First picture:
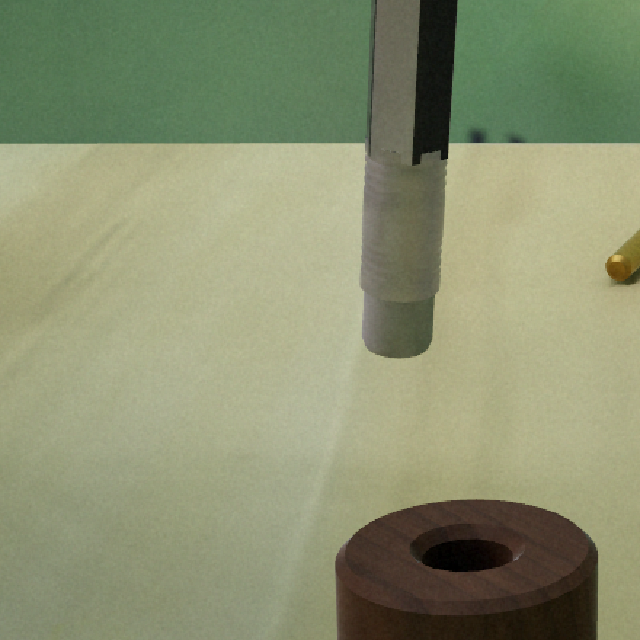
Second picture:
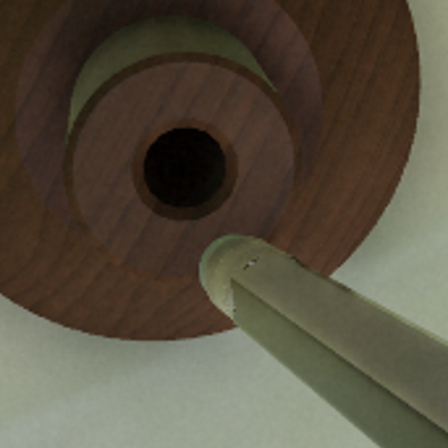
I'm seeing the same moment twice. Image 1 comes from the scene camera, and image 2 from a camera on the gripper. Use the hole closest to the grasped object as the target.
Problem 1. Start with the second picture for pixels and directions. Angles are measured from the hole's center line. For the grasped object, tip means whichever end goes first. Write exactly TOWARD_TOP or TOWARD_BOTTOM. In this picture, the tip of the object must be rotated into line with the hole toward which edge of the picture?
TOWARD_TOP

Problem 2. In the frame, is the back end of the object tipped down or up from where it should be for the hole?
up

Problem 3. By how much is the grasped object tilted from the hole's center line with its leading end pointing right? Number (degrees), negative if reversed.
-6

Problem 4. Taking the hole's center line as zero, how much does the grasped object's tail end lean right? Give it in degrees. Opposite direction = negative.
6

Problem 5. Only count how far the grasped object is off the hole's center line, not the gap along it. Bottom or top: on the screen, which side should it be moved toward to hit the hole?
top

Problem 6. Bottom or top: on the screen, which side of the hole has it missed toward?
bottom
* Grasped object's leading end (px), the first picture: (396, 347)
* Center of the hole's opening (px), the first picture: (467, 546)
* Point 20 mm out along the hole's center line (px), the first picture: (465, 355)
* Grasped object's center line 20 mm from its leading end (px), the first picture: (406, 150)
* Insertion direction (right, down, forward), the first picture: [-0.03, 0.96, 0.27]
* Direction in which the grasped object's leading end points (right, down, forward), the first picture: [-0.12, 0.91, 0.40]
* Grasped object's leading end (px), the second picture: (231, 267)
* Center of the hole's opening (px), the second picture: (185, 170)
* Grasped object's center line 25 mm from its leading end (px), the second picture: (284, 303)
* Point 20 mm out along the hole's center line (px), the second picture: (194, 210)
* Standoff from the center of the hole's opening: 21.2 mm
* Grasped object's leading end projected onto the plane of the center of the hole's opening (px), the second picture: (217, 218)
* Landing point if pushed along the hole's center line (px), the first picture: (401, 552)
